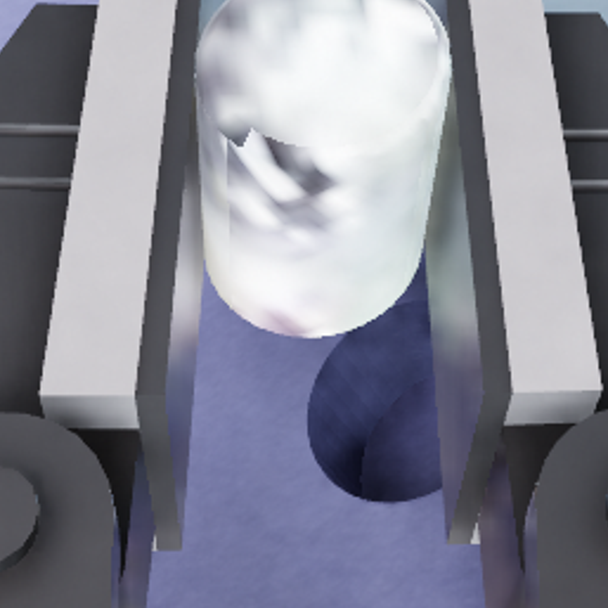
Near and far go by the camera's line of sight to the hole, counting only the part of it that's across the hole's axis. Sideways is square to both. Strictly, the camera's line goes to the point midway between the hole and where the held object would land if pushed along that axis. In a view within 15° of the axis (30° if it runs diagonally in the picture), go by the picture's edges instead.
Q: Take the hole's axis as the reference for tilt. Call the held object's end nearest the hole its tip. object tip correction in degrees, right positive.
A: 19
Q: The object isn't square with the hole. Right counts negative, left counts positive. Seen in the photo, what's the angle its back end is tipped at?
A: -19°
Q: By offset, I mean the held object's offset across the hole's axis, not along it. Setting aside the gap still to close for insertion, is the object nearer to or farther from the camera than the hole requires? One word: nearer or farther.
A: farther
